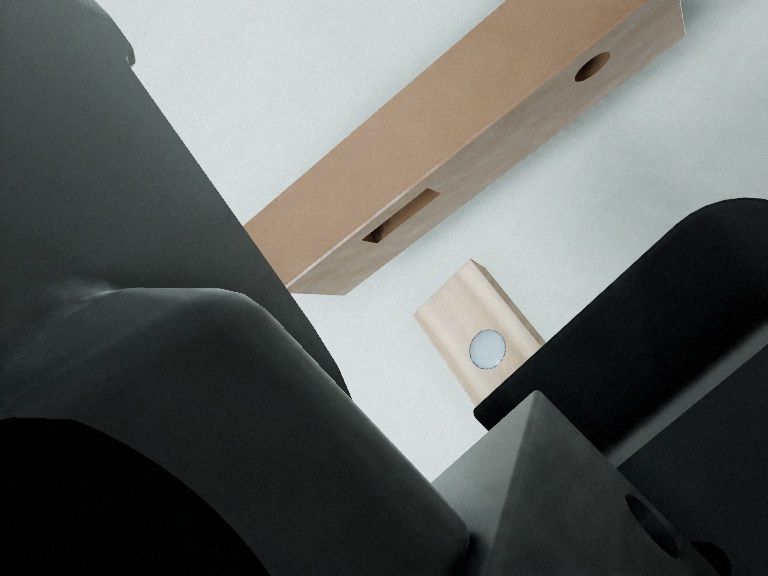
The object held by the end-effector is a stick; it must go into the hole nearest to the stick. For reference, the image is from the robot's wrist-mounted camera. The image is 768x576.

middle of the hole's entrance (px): [401, 216]
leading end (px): [448, 291]
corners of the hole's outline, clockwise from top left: [361, 240], [427, 187], [441, 193], [377, 243]
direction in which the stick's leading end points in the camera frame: [-0.47, -0.68, 0.56]
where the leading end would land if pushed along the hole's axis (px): [399, 214]
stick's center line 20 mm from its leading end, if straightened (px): [499, 371]
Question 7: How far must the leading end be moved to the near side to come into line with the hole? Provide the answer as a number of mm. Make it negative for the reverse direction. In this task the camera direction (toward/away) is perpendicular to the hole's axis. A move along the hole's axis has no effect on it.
-2
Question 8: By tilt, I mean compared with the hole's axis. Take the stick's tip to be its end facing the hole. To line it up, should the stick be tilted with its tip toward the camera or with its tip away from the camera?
Tilt it 19° with its tip toward the camera.
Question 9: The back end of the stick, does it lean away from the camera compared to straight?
No
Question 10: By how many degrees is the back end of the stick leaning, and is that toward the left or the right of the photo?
4°, toward the right.
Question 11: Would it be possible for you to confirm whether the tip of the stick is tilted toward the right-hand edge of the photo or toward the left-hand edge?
It is tilted toward the left-hand edge.
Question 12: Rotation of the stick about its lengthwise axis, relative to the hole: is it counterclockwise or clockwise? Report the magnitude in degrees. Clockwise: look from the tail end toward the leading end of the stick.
0 degrees
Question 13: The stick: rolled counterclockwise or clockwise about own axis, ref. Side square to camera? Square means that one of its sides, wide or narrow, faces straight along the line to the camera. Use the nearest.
counterclockwise
